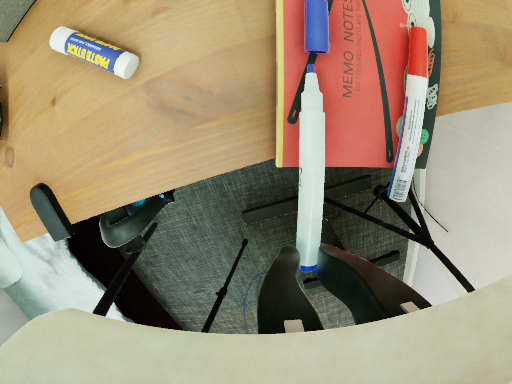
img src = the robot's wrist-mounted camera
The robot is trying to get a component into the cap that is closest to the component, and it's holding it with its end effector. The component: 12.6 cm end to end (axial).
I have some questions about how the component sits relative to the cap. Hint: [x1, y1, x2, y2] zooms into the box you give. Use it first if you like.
[250, 30, 350, 130]
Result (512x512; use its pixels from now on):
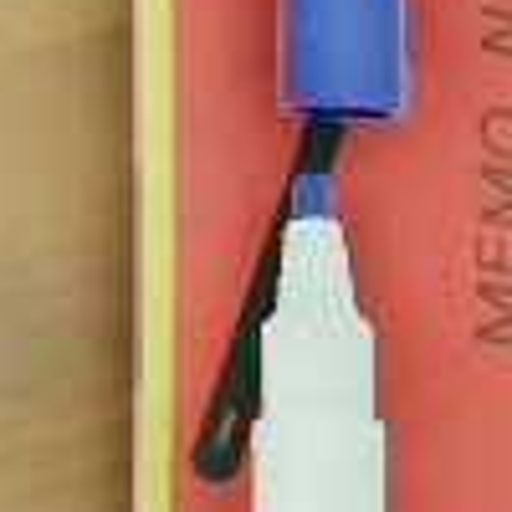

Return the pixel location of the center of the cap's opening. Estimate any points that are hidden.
x=342, y=112

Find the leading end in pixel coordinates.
x=311, y=177

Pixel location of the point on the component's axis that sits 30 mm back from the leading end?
x=318, y=431

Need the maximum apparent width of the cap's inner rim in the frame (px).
102 px

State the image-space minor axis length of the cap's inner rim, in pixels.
14 px

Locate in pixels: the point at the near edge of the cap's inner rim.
x=343, y=105

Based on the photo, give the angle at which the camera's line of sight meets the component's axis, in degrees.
70.7°

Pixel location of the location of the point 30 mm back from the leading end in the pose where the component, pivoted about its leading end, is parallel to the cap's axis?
x=304, y=431

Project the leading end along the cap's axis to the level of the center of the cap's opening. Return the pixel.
x=311, y=100

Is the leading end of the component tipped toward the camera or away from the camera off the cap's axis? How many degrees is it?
Away, 14.1°

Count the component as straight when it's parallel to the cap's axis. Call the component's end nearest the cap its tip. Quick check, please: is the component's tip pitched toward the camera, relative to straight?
No

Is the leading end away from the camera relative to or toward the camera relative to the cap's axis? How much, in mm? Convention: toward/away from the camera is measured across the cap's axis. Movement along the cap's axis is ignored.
Can't tell exactly from this view: probably between 19 mm toward and 0 mm. A closer look or another angle would help.

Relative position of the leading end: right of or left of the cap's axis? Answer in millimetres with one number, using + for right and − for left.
-4

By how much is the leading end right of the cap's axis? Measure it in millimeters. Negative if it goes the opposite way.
-4

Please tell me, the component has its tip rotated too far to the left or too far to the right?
Too far to the left.

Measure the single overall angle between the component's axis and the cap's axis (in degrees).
14.4°
